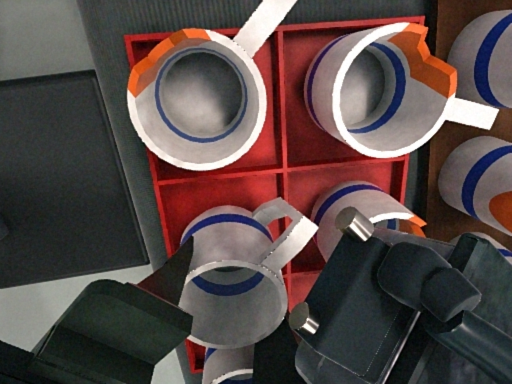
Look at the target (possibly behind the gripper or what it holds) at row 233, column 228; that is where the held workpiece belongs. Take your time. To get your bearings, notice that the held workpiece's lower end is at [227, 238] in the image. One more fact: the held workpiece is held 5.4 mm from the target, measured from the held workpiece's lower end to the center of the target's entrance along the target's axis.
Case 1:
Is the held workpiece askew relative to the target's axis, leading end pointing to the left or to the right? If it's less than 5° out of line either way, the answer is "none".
none
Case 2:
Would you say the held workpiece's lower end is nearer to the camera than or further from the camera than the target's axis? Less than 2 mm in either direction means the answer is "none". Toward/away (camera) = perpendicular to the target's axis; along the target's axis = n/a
none
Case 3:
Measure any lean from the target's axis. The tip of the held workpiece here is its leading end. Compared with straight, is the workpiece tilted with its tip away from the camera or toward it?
It's tilted with its tip toward the camera.
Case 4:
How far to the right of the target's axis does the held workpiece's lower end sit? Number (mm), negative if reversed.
-0.8
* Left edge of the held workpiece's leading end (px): [187, 241]
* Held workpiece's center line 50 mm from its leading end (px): [229, 296]
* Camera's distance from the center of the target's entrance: 21.1 cm
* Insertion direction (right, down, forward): [-0.11, -0.36, 0.92]
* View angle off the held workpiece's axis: 34°
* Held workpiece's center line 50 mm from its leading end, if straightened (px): [230, 289]
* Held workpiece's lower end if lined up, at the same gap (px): [228, 237]
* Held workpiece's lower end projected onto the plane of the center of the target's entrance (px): [226, 234]
